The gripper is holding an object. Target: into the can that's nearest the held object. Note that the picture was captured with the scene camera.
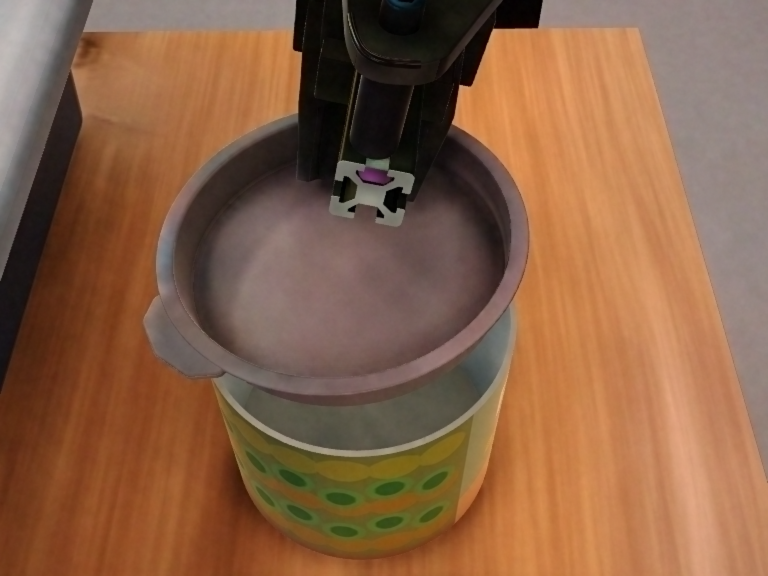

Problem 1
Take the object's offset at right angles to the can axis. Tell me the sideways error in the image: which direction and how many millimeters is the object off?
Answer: Left, 1.7 mm
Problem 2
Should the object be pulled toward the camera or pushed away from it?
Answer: pulled
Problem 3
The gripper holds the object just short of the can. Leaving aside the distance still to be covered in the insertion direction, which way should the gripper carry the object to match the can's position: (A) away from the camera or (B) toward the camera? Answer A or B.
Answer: B
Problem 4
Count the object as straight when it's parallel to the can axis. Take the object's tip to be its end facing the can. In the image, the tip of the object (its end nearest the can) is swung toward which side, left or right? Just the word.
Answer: right
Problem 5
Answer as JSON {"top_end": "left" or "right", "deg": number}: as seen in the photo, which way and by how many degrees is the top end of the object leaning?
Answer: {"top_end": "left", "deg": 4}
